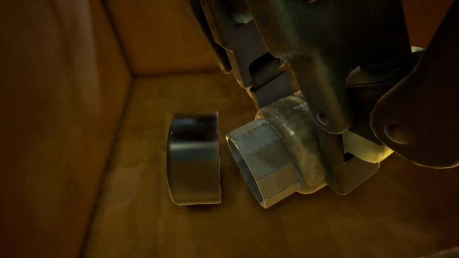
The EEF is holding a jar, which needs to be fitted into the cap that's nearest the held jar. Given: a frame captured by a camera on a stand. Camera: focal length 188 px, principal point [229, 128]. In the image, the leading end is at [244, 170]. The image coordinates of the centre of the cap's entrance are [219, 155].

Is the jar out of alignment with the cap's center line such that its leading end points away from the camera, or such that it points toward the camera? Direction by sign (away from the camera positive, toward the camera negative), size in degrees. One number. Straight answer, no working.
-1
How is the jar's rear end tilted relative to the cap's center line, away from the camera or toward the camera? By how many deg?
away, 1°
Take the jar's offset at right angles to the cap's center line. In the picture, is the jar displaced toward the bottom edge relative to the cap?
Yes
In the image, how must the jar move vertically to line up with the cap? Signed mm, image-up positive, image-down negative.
+7.3 mm
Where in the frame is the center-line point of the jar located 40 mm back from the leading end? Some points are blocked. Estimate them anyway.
[313, 132]
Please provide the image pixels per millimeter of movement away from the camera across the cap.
0.1
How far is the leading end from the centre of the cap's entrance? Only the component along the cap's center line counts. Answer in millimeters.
11.6 mm
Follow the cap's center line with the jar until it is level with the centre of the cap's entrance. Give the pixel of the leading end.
[219, 171]
